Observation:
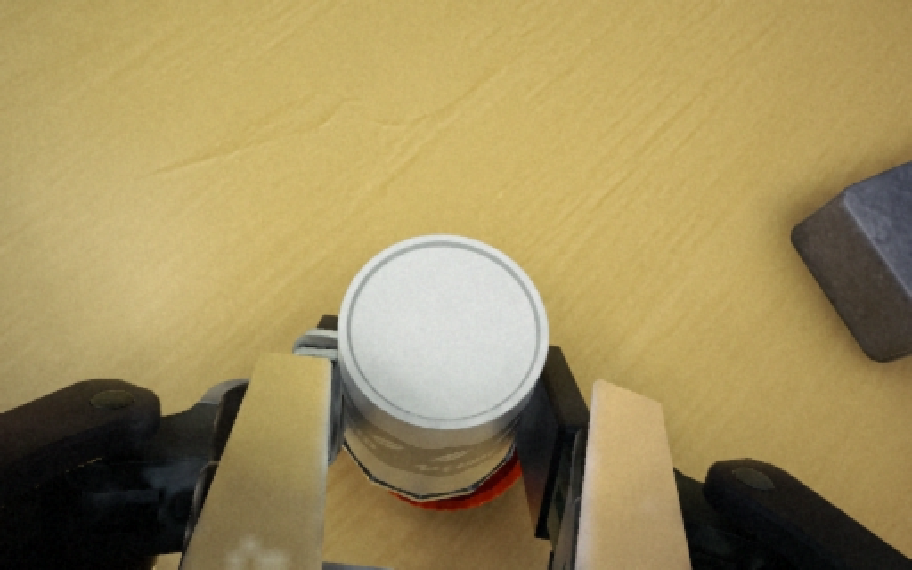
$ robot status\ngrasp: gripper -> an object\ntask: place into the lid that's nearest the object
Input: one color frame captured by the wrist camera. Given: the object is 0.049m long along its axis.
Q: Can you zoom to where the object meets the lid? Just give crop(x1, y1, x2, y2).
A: crop(250, 160, 660, 570)
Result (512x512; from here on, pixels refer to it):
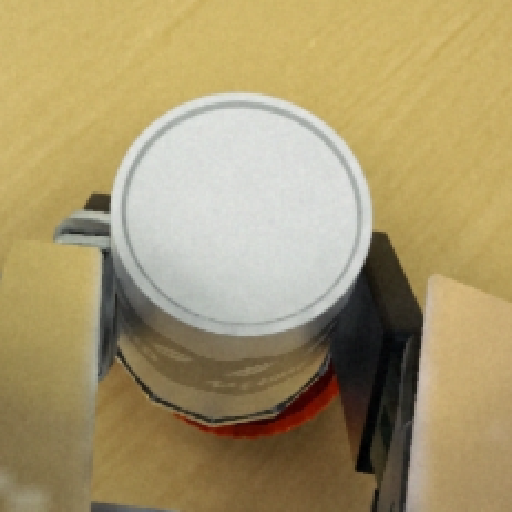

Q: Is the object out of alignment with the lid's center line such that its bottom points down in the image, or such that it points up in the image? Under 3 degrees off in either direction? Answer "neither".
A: down

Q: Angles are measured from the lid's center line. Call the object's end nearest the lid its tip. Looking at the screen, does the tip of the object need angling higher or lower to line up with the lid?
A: Higher

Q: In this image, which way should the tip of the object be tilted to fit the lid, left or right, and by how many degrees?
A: Right, 1.8 degrees

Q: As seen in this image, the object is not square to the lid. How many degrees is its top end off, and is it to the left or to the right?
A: 1.8 degrees, to the right

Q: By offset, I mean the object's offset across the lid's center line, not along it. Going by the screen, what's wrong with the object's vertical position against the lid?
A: It's low

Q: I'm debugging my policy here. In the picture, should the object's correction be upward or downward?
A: Upward

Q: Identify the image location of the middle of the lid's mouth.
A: (245, 309)

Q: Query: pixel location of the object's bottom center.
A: (224, 304)

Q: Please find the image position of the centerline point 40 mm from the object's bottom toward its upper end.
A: (238, 229)

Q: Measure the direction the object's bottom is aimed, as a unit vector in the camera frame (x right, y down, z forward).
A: [-0.09, 0.45, 0.89]

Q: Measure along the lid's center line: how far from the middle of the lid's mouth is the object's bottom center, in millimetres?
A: Hard to tell from nearly end-on: about 0 to 18 mm. A side view would settle it.

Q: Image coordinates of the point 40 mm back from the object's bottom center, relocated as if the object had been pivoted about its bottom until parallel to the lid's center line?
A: (230, 259)

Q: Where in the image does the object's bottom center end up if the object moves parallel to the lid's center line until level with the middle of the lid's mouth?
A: (223, 316)
